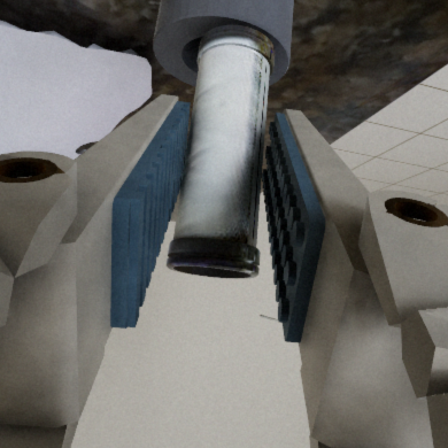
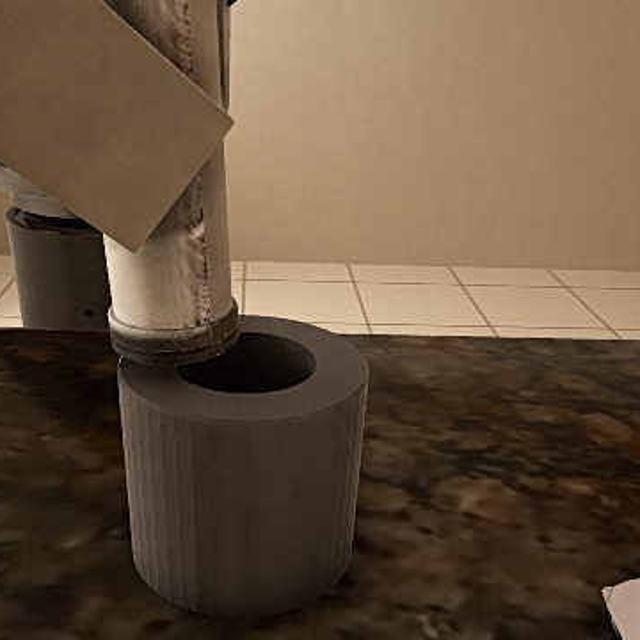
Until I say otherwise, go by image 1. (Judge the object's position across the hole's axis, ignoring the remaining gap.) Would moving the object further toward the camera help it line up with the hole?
No
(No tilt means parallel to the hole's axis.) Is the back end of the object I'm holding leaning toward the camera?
Yes.
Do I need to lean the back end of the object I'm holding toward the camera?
No.
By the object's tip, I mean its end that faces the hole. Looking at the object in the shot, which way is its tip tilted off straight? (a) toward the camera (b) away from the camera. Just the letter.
b
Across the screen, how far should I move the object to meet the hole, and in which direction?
4 mm to the left
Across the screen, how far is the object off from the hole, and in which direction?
4 mm to the right
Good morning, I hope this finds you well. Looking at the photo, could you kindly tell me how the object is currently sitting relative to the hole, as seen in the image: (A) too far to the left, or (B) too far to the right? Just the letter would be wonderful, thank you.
B
